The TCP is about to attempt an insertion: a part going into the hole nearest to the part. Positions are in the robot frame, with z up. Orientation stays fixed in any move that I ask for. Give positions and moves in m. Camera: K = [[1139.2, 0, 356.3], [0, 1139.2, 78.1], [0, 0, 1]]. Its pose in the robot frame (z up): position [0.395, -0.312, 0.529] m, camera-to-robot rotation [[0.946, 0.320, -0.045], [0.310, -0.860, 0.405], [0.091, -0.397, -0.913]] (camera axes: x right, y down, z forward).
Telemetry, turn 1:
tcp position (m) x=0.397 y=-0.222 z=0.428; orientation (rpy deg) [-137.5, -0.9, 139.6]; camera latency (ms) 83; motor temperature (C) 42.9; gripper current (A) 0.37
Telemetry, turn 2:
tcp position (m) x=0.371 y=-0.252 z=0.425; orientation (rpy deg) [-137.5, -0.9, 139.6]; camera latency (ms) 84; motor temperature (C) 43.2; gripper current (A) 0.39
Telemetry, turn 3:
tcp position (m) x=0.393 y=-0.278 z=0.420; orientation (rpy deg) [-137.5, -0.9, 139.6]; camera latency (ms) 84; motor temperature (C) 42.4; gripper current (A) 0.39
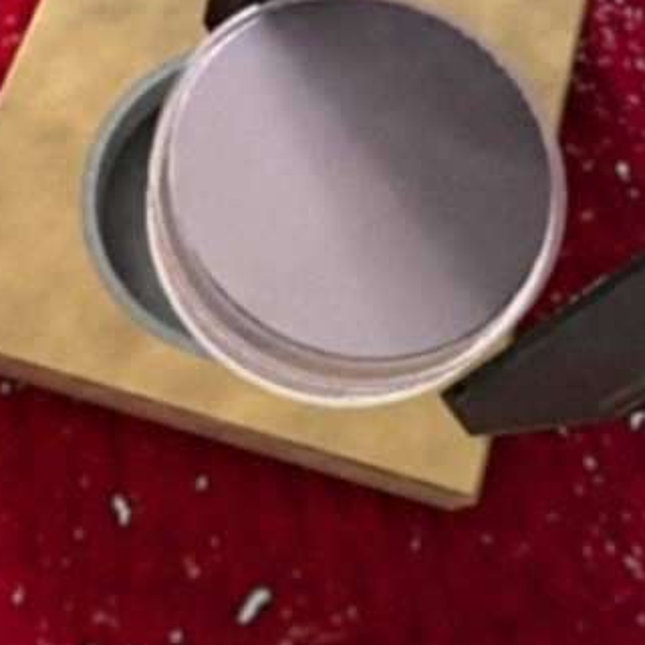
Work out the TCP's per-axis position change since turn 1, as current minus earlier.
x=-0.004 y=-0.056 z=-0.008
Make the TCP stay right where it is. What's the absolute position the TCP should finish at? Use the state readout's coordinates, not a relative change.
x=0.393 y=-0.278 z=0.420
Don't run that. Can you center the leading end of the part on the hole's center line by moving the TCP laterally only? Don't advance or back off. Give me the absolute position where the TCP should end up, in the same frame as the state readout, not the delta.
x=0.380 y=-0.268 z=0.420
